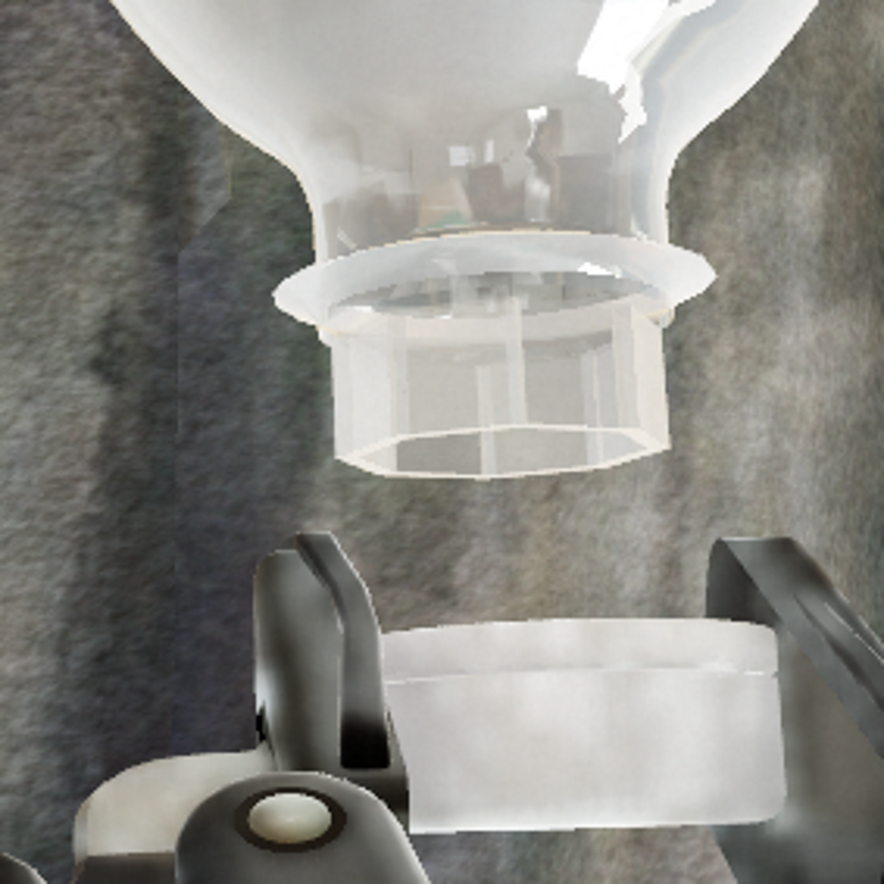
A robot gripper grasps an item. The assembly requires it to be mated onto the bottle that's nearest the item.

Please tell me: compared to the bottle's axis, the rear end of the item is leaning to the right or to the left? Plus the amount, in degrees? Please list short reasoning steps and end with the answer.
Leading end at (558,638)
10 mm back along its center line: (566,792)
If it were straight, that would be at (567,792)
The difference has a component of 1.5 px to the left
At about 15.26 px/mm, that's 1.5 / 15.26 = 0.1 mm
Its rear end leans asin(0.1 / 10) = 1° that way, so its leading end points to the right
Answer: 1 degree left

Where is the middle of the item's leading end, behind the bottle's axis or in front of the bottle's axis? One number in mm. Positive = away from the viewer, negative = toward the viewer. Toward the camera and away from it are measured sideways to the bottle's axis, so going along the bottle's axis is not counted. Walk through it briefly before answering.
Leading end at (558,638), bottle at (504,453)
Gap along the axis ≈ 13.2 mm
Pushed straight on, it lands at (545,442)
Its miss has a component of 8.6 px toward the viewer
Scale that way ≈ 2.38 px/mm
Offset = 8.6 / 2.38 = 3.6 mm
Answer: -3.6
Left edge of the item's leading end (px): (345,646)
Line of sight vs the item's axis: 85 degrees
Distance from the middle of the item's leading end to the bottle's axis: 4.6 mm
